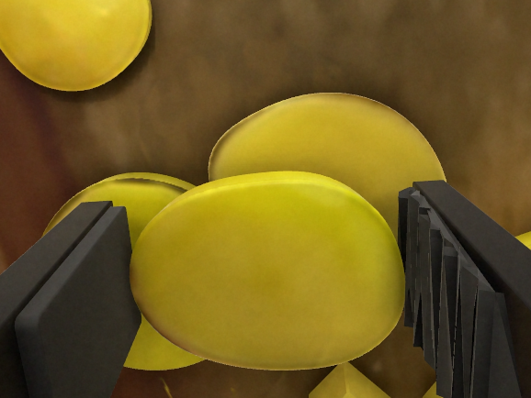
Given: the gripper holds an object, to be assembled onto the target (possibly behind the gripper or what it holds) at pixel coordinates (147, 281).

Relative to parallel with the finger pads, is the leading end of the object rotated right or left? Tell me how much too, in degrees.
0 degrees

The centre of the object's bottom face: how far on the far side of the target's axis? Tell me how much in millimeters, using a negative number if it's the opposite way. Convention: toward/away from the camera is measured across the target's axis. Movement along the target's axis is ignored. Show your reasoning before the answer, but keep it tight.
Leading end at [268, 260], target at [147, 281]
Gap along the axis ≈ 20.0 mm
Pushed straight on, it lands at [266, 227]
Its miss has a component of 74.7 px closer to the camera
Scale that way ≈ 3.54 px/mm
Offset = 74.7 / 3.54 = 21.1 mm
Final answer: -21.1

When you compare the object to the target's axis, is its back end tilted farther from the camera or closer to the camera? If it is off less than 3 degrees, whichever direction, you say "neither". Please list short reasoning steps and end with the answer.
Leading end at [268, 260]
10 mm back along its center line: [268, 280]
If it were straight, that would be at [269, 280]
The difference has a component of 0.2 px farther from the camera
At about 4.47 px/mm, that's 0.2 / 4.47 = 0.0 mm
Its back end leans asin(0.0 / 10) = 0° that way
Final answer: neither

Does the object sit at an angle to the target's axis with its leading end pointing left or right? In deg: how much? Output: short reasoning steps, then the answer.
Leading end at [268, 260]
10 mm back along its center line: [268, 280]
If it were straight, that would be at [269, 280]
The difference has a component of 0.6 px left
At about 4.85 px/mm, that's 0.6 / 4.85 = 0.1 mm
Its back end leans asin(0.1 / 10) = 1° that way, so its leading end points right
Final answer: 1 degree right
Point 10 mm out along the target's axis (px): [140, 300]
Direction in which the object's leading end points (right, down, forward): [-0.03, -0.28, 0.96]
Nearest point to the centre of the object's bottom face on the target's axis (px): [131, 321]
